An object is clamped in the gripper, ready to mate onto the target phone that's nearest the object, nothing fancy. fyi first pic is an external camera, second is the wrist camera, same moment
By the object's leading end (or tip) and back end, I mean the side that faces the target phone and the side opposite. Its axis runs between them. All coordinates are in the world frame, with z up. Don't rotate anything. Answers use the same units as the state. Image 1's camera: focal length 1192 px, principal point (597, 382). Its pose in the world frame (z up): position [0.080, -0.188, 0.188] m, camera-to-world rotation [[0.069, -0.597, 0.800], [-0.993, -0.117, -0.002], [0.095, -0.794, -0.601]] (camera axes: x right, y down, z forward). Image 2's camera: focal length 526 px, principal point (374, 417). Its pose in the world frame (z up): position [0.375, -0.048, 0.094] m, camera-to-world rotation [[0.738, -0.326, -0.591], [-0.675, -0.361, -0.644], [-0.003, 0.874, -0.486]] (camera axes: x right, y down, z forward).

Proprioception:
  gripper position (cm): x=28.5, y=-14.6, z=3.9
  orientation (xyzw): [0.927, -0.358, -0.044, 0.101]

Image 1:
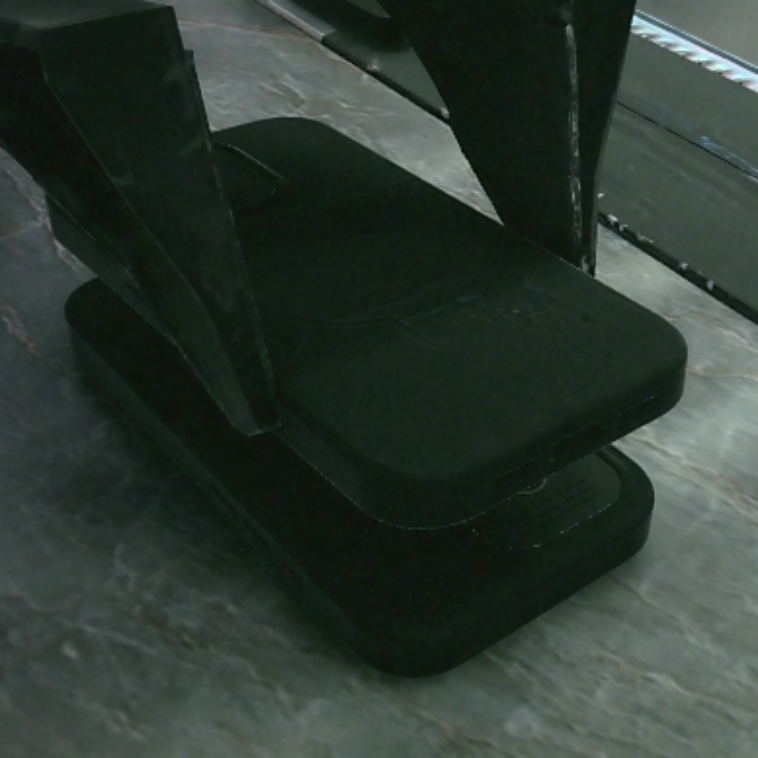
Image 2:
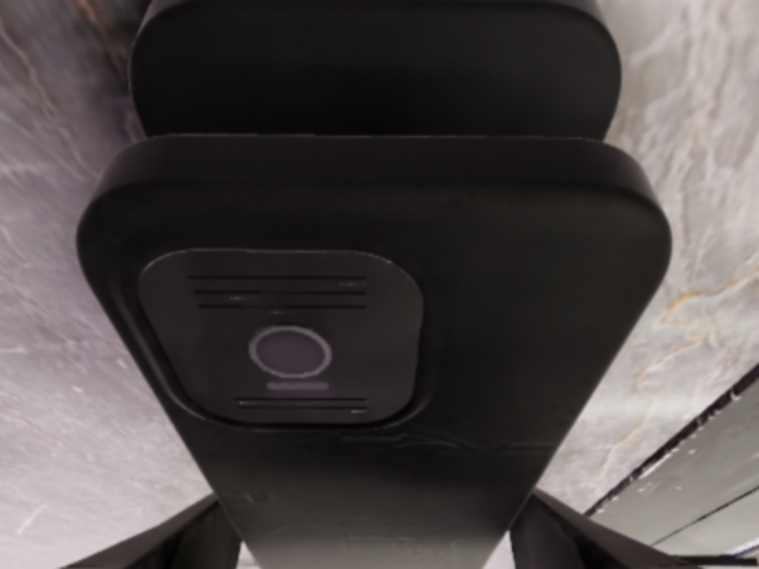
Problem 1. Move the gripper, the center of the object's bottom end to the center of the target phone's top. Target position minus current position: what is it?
x=0.2, y=0.2, z=-2.5
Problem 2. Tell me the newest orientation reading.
[0.927, -0.358, -0.044, 0.101]
